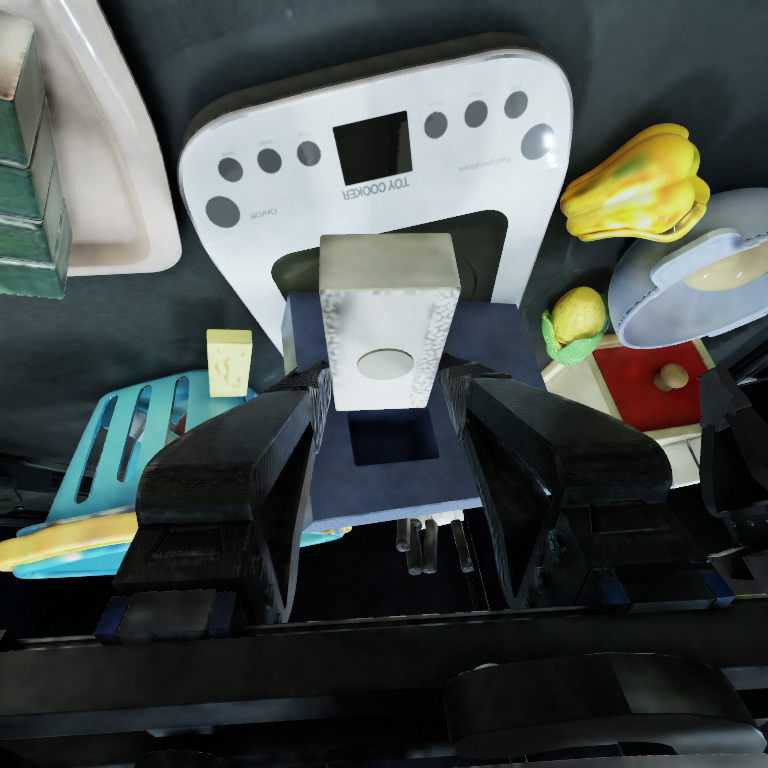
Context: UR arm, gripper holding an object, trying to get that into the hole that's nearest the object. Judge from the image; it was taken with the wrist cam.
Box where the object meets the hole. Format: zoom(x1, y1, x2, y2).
zoom(190, 90, 580, 480)
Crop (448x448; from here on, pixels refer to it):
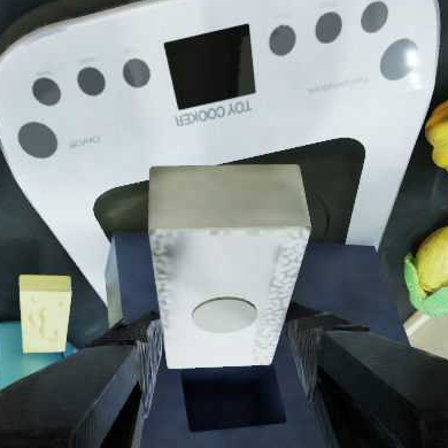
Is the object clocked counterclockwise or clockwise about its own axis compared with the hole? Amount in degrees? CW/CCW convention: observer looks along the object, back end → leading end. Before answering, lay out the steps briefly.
Across its leading end, its midline runs from (167, 343) to (268, 339)
Matched to the hole, that would run from (167, 348) to (267, 333)
So it's rolled about 7° clockwise
Final answer: clockwise, 7 degrees
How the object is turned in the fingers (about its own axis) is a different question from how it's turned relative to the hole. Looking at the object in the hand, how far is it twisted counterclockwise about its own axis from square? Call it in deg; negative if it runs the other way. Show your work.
Across its leading end, its midline runs from (167, 343) to (268, 339)
Square in the fingers, that would run from (167, 342) to (268, 340)
So it's rolled about 1° counterclockwise
Final answer: 1
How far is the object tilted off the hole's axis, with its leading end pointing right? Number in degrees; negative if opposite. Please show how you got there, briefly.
Leading end at (218, 341)
50 mm back along its center line: (224, 253)
If it were straight, that would be at (275, 262)
The difference has a component of 49.4 px left
At about 3.52 px/mm, that's 49.4 / 3.52 = 14.0 mm
Its back end leans asin(14.0 / 50) = 16° that way, so its leading end points right
Final answer: 16
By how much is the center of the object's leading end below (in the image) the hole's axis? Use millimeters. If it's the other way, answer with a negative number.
-10.4
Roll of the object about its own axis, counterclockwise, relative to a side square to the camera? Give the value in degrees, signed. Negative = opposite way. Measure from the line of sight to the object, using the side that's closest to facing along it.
7
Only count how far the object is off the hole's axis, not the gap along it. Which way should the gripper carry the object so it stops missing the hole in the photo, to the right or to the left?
It should carry it to the right.
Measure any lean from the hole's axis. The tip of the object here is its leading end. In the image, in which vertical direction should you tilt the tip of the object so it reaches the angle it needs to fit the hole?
Up
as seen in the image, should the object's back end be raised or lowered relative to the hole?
it should be lowered.
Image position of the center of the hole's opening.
(234, 395)
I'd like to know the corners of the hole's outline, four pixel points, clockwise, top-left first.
(179, 367), (273, 363), (287, 423), (189, 432)
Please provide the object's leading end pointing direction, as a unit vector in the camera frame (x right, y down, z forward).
[-0.04, 0.48, 0.88]
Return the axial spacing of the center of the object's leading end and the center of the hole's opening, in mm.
24.6 mm
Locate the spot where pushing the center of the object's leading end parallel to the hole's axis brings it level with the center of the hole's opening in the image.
(199, 367)
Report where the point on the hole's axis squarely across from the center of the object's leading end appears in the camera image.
(257, 373)
